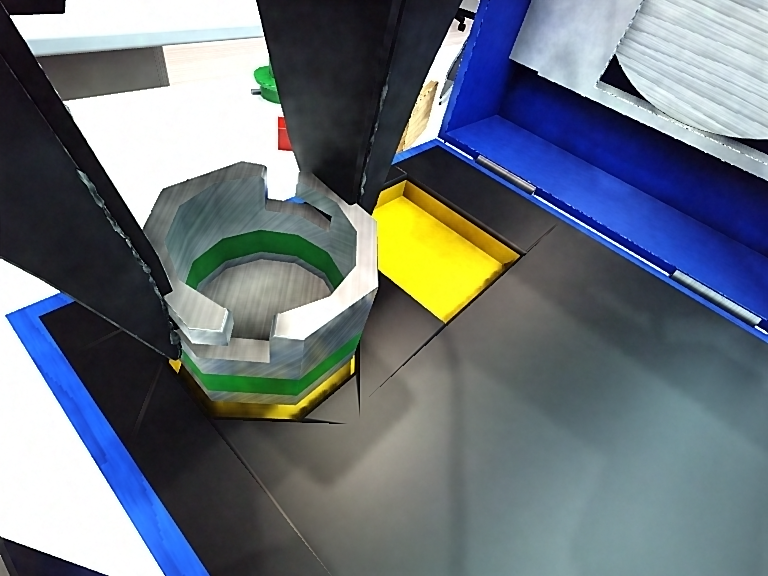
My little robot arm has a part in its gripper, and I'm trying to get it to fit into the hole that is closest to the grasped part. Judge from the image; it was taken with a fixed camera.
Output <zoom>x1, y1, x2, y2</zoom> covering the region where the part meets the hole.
<zoom>80, 170, 430, 520</zoom>
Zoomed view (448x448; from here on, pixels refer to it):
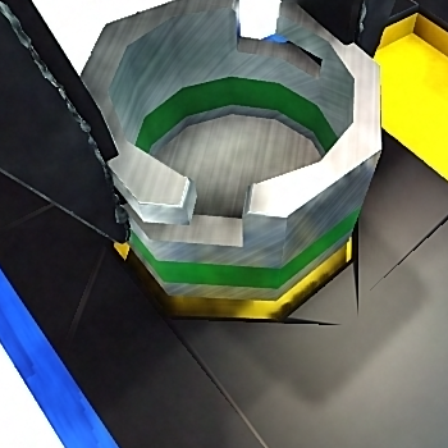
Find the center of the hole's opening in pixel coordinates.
(244, 207)
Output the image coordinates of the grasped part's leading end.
(242, 192)
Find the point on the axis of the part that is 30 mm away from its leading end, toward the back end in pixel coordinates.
(241, 84)
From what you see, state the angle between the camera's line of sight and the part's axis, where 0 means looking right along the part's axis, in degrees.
31 degrees
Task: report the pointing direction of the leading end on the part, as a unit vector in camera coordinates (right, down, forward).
[-0.22, 0.59, 0.78]
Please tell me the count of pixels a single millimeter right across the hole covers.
5.3
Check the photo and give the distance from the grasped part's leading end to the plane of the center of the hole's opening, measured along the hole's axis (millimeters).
5.0 mm
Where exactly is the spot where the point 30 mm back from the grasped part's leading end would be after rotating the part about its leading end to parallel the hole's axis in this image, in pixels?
(235, 71)
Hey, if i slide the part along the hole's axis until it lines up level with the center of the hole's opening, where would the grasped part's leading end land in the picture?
(243, 208)
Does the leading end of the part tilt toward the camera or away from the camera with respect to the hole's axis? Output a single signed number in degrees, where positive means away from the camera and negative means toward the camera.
5
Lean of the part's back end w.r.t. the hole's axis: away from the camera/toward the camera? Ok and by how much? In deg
toward, 5 degrees
